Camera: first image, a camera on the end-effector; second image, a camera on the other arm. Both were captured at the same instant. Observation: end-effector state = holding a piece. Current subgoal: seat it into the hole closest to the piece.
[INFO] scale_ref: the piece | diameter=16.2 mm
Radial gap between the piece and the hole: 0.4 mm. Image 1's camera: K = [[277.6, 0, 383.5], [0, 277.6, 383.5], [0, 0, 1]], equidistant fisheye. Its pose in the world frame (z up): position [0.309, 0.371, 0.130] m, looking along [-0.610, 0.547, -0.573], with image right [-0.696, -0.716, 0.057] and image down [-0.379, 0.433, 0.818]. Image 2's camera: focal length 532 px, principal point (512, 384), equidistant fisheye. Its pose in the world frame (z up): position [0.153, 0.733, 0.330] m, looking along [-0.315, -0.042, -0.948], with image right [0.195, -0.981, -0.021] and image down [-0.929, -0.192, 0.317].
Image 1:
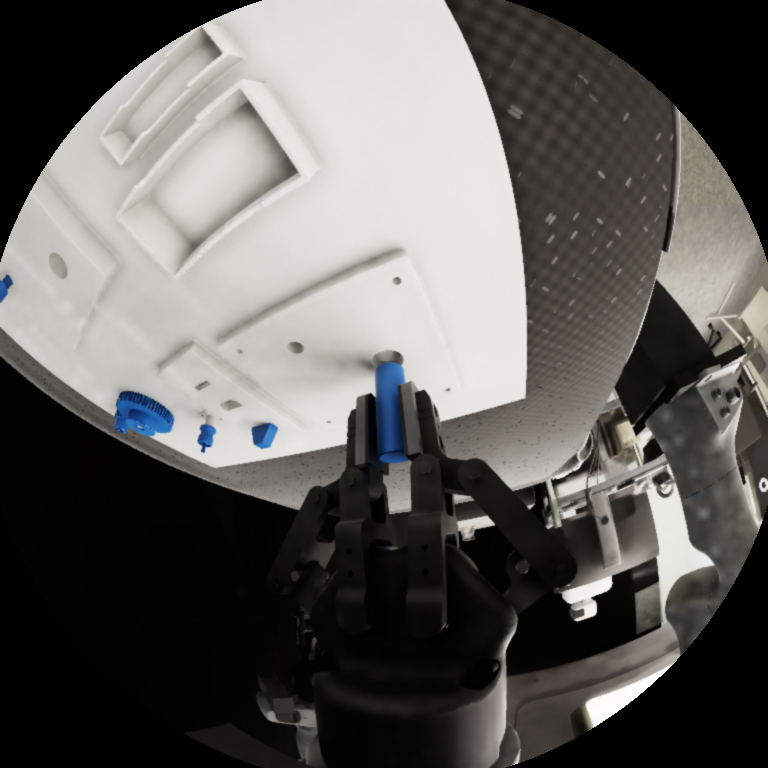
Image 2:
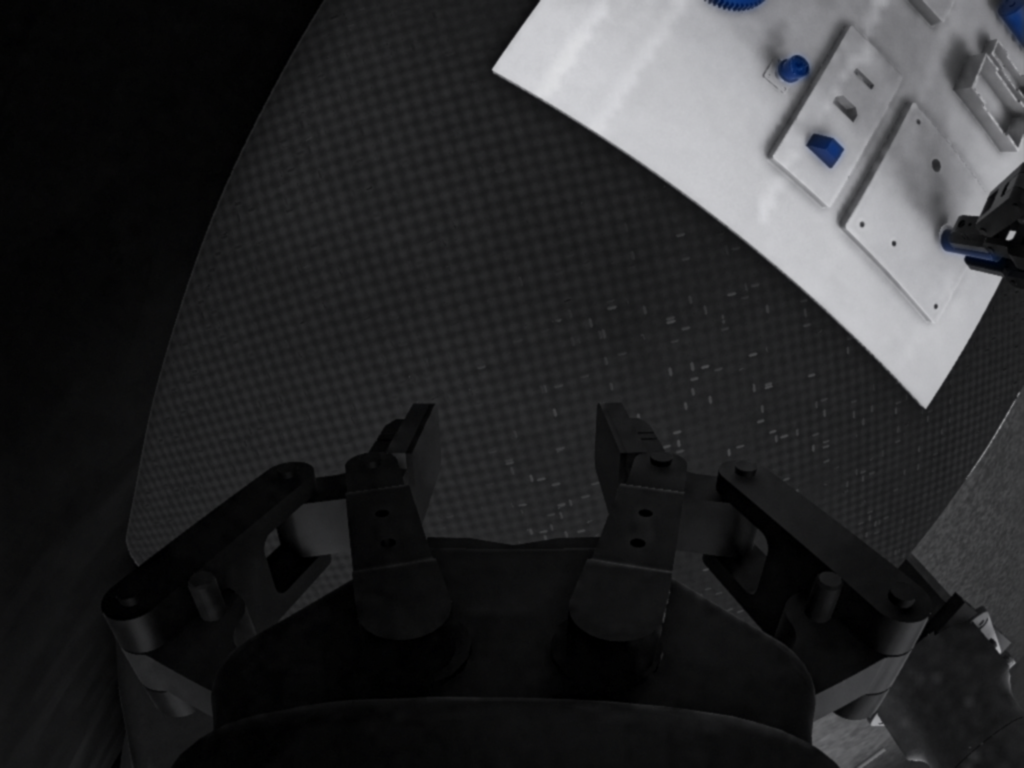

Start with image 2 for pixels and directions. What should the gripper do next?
Shift the piece 2.7 mm up in the image and 2.9 mm farther from the camera. Then guide it straight in.
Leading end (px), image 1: (389, 371)
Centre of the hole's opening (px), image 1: (387, 361)
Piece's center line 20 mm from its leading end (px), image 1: (391, 402)
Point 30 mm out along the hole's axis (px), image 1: (391, 409)
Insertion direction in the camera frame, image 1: [-0.06, -0.82, 0.57]
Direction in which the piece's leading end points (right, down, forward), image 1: [-0.05, -0.82, 0.57]
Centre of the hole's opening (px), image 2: (947, 236)
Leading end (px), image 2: (948, 240)
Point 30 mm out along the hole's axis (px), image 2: (976, 240)
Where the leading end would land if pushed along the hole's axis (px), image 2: (944, 239)
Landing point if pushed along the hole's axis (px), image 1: (388, 365)
